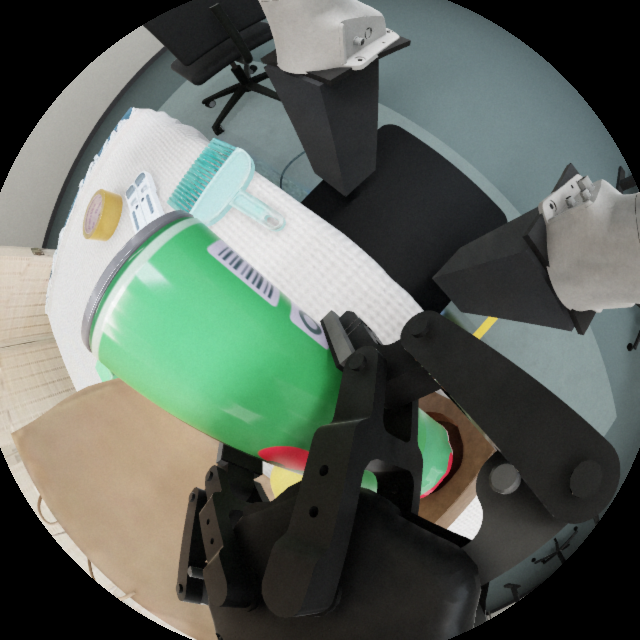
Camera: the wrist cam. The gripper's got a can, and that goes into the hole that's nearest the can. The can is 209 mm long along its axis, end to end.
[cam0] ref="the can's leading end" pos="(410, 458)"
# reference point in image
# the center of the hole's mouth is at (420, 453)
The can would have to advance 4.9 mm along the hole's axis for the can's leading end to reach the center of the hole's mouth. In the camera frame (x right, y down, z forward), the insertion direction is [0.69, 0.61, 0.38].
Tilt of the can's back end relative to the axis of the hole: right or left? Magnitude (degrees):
0°

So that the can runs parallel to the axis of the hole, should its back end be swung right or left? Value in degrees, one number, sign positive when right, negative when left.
0

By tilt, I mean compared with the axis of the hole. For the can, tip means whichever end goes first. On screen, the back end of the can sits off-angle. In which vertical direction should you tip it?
Up

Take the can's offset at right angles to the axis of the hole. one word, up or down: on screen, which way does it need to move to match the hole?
up

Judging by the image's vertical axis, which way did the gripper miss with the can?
Down
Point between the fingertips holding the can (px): (286, 377)
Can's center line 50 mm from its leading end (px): (378, 442)
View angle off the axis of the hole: 29°
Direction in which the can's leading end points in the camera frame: [0.69, 0.60, 0.41]
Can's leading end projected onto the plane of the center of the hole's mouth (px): (413, 459)
